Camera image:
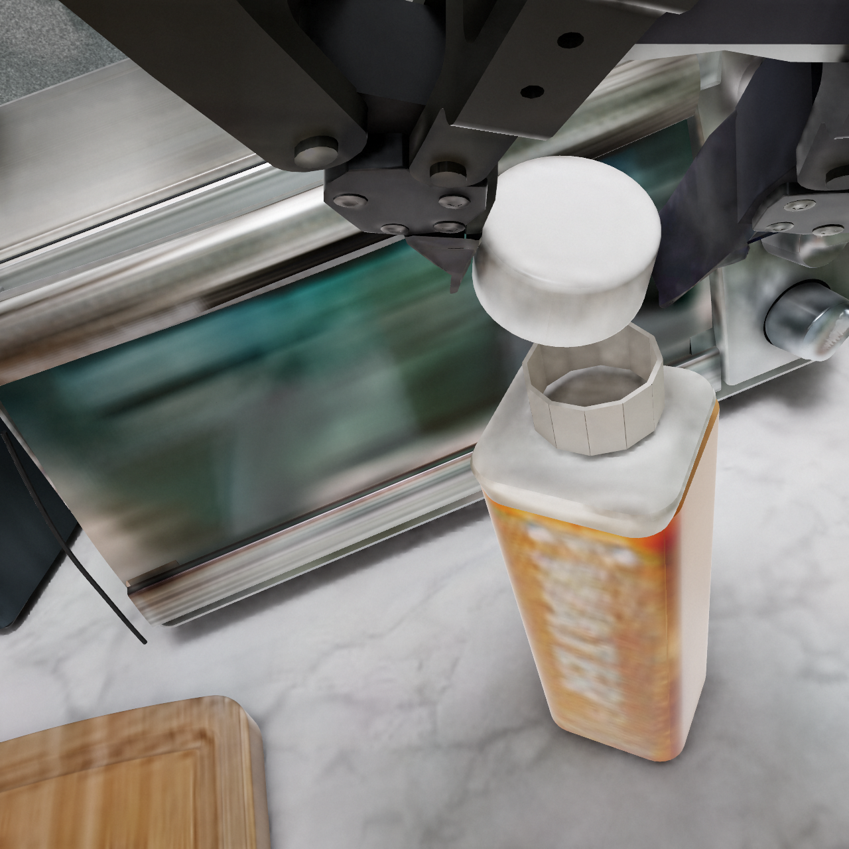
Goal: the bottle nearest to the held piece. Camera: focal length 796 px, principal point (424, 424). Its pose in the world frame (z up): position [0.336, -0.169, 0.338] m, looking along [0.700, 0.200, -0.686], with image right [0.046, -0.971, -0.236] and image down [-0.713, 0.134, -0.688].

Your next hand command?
Tilt the held piece's top 14° to the left and 14° further from the camera, pivoting on its lower end. Shift the held piece 5.4 mm to the right. Then slide it straight on.

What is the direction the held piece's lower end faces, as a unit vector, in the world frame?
[0.23, 0.24, -0.94]

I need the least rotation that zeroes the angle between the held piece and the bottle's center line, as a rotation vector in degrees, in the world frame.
[-14, 14, 0]

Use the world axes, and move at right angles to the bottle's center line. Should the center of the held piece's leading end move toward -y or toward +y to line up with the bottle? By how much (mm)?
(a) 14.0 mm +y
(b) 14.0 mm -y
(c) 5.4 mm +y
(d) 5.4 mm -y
d

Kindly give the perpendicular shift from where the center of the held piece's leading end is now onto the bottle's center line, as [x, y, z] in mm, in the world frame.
[-0.7, -5.4, 0.0]

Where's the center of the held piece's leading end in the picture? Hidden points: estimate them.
(557, 280)

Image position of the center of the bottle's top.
(590, 361)

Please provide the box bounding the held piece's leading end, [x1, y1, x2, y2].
[472, 217, 644, 349]

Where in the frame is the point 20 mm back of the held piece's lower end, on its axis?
(570, 220)

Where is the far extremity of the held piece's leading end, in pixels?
(554, 217)

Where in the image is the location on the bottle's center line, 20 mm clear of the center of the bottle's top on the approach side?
(583, 302)

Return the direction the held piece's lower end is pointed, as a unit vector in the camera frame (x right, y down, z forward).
[0.00, 0.51, 0.86]

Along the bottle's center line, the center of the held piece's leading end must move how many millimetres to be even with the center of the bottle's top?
27.4 mm

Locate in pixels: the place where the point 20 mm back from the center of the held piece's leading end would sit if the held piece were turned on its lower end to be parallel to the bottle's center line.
(547, 208)

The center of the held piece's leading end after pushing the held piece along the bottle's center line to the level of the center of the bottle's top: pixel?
(570, 363)
